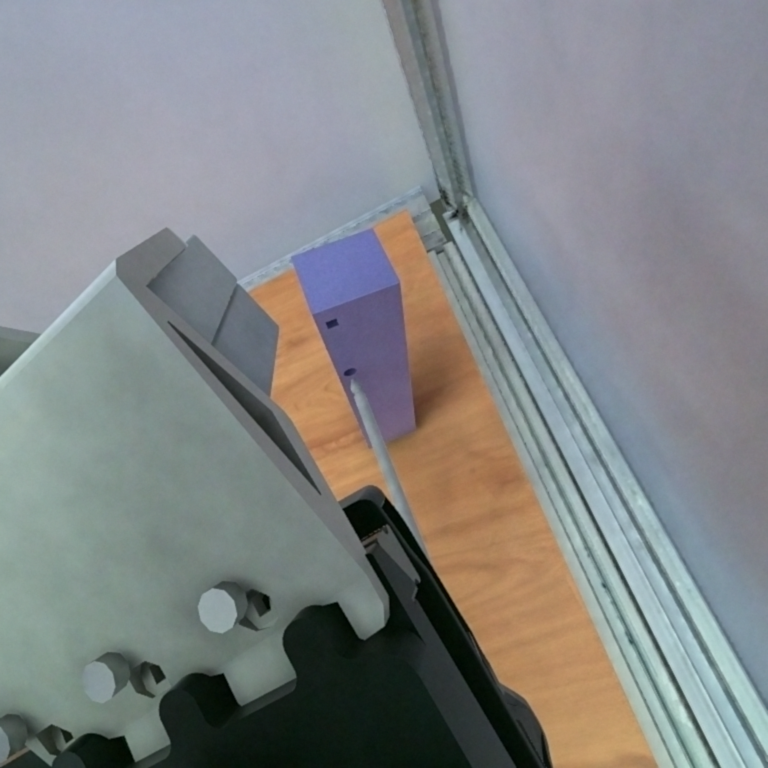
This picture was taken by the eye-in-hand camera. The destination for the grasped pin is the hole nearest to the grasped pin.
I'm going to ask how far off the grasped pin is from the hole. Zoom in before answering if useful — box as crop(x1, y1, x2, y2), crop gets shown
crop(320, 320, 420, 420)
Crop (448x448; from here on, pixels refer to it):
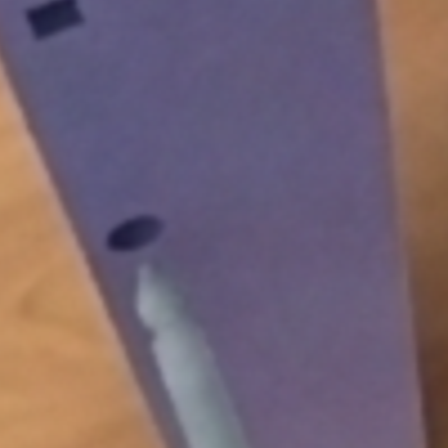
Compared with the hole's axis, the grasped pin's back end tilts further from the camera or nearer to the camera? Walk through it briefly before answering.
If it were straight, the grasped pin would be seen about 61° from end-on
It's seen about 52° from end-on
Its back end leans 61 - 52 = 9° nearer to the camera, so its leading end points further from the camera
=> Nearer
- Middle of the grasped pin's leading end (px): (149, 267)
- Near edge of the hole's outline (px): (129, 219)
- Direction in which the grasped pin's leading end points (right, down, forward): [-0.32, -0.74, 0.59]
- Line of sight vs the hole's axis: 60 degrees
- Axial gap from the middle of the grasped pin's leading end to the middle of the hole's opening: 4.9 mm
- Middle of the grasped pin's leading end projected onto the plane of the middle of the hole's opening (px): (136, 234)
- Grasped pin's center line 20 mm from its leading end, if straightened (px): (203, 408)
